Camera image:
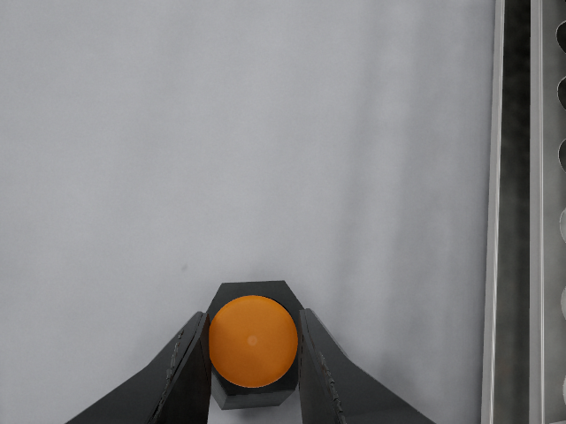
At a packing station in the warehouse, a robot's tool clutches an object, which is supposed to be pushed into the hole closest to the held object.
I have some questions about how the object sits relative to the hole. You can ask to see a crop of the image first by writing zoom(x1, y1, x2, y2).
zoom(100, 184, 340, 424)
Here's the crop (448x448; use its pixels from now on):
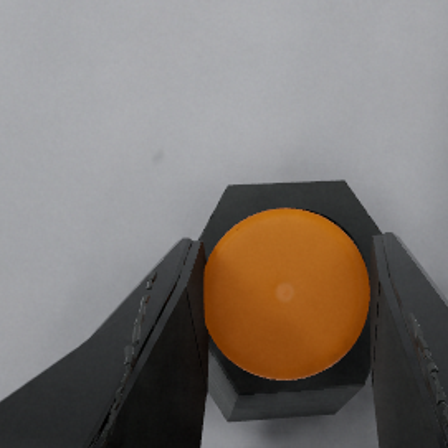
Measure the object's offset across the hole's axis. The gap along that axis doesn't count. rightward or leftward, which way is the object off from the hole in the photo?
leftward
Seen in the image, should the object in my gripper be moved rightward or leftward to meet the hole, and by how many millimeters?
Rightward, 2.1 mm
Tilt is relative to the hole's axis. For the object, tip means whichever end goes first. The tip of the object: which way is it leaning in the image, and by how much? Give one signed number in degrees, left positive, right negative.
-8°
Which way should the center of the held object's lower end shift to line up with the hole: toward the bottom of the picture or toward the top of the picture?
up
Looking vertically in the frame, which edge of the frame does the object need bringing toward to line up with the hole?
The top edge
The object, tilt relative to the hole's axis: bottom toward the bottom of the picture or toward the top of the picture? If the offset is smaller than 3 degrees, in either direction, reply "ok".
up
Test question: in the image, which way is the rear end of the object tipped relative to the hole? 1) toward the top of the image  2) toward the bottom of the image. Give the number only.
2
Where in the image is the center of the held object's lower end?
(288, 295)
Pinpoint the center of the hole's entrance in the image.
(294, 282)
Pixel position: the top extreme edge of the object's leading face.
(289, 214)
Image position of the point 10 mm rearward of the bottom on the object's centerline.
(284, 292)
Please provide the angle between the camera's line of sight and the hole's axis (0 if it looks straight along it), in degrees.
14
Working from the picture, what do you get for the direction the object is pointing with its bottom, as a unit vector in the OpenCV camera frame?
[0.00, 0.24, 0.97]
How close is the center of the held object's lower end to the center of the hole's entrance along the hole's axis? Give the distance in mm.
Unclear from nearly end-on: about 2 to 20 mm. A look from the side would help.
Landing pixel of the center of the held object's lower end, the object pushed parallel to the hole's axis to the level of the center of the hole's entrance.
(278, 317)
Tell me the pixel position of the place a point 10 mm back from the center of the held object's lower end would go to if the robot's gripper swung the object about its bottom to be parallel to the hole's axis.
(296, 277)
